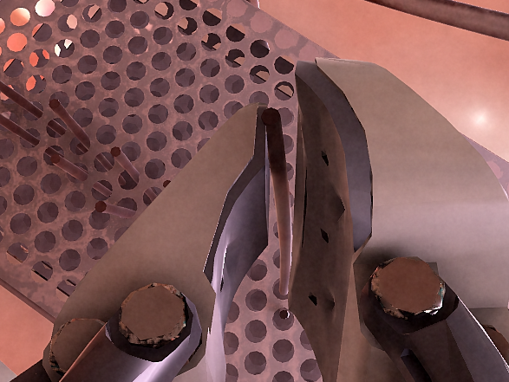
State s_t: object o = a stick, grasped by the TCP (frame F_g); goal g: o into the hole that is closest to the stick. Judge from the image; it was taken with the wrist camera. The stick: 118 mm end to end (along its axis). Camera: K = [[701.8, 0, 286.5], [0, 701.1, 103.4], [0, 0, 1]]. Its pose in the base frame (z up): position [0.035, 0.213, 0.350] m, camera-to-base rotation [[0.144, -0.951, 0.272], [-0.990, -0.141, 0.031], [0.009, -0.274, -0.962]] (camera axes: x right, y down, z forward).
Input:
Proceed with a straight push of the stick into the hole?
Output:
Not yet. Swing the stick's tail end 12 degrees toward the bottom of the picture, pivoting on its leading end. Then guide it straight in.
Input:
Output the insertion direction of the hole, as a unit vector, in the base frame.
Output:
[0.00, 0.00, -1.00]
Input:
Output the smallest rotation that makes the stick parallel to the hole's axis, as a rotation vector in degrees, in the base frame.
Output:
[3, -12, 0]
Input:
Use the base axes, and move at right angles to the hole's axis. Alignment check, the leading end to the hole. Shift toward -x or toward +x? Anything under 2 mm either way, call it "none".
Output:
none
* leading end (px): (283, 290)
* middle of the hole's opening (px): (283, 288)
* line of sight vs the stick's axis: 13 degrees
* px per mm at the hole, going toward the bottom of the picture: 2.8
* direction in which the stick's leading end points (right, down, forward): [0.01, 0.47, 0.88]
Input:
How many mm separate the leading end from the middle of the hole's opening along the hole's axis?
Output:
Can't tell exactly when looking along the axis: roughly 27 to 55 mm. A look from the side would settle it.
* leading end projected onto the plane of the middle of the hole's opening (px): (283, 292)
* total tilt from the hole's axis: 12 degrees
